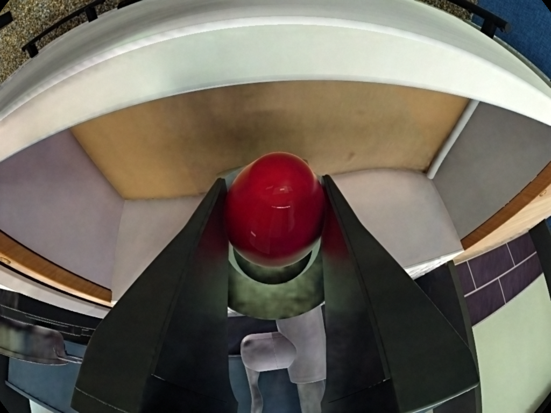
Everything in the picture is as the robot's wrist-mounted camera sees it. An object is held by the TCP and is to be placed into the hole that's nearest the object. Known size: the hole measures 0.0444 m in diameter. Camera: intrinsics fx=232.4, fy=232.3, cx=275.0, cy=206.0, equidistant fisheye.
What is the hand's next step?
Tilt the object's back end 5° left and 4° down in the image, pivoting on its leading end. Shift the object 0.0043 m down in the image. Then push it straight in.
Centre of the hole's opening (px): (271, 234)
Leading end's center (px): (272, 222)
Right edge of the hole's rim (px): (320, 234)
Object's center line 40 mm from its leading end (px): (282, 173)
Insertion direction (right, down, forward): [0.01, 0.33, 0.94]
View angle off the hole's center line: 12°
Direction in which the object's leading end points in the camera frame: [-0.08, 0.40, 0.91]
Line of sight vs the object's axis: 20°
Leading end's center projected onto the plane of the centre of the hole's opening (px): (272, 225)
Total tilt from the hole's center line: 6°
